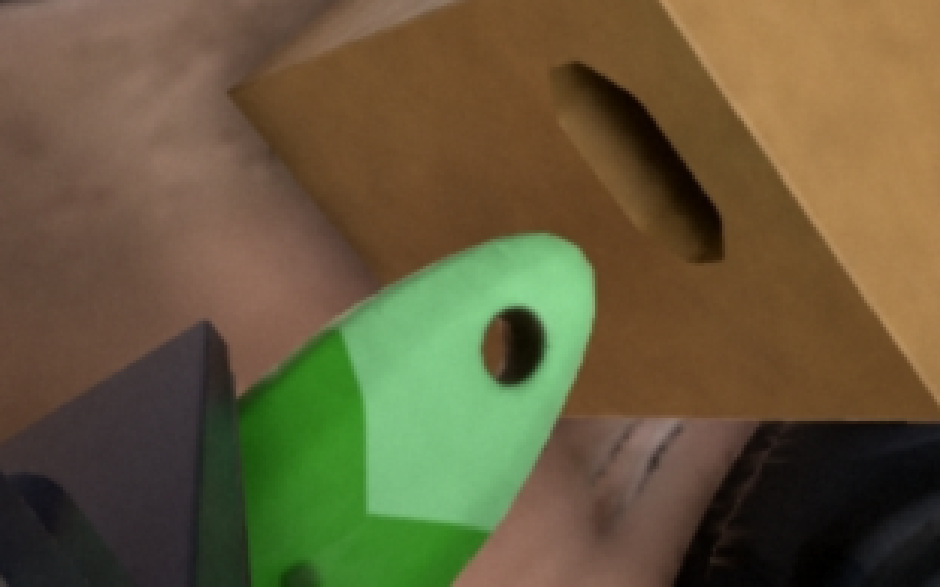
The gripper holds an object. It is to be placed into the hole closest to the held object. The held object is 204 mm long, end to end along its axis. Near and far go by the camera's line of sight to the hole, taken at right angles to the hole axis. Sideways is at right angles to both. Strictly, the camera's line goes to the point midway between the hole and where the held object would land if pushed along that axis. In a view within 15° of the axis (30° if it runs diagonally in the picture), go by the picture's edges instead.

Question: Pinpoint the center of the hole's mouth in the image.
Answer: (637, 166)

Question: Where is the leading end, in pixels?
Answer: (574, 256)

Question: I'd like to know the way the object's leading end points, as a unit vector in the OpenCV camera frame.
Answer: [0.52, -0.55, 0.65]

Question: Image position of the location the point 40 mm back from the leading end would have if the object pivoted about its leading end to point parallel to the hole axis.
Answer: (318, 532)

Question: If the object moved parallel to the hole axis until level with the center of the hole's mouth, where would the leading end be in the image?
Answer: (649, 176)
